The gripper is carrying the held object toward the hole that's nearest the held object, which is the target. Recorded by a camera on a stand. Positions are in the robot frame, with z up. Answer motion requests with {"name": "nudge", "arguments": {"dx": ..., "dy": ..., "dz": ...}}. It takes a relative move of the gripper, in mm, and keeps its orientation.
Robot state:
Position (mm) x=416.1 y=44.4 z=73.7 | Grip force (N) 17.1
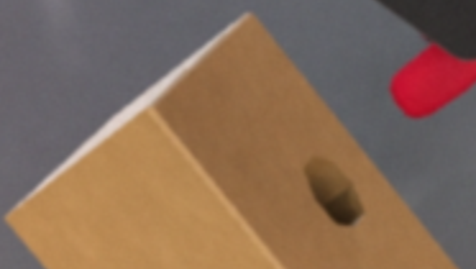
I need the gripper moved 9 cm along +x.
{"name": "nudge", "arguments": {"dx": 90.0, "dy": 0.0, "dz": 0.0}}

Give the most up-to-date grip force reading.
17.1 N
